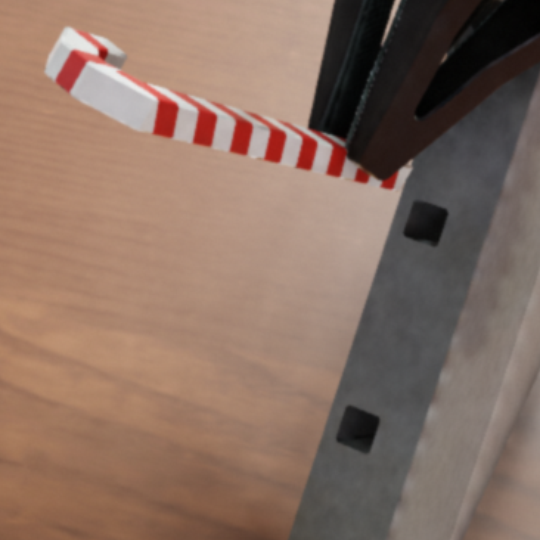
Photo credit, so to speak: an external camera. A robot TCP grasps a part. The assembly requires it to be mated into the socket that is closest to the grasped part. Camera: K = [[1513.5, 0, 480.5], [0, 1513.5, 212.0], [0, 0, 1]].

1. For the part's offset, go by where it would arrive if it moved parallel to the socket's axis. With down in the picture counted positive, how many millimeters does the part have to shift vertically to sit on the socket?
10 mm

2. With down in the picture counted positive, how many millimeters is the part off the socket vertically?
-10 mm

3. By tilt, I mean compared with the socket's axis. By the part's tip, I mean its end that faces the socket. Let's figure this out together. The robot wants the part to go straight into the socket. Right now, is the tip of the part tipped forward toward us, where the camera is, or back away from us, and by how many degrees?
Forward toward us, 6 degrees.

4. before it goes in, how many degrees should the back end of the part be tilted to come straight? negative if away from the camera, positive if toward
+6°

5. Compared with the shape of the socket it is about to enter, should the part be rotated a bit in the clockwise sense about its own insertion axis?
No

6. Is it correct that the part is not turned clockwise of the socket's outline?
No

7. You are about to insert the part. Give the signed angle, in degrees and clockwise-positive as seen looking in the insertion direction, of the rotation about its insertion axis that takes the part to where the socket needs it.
-16°

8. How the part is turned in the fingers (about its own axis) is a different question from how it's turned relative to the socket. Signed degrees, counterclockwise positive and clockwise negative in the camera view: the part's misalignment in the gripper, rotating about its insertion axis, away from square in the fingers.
-8°

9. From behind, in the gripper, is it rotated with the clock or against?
with
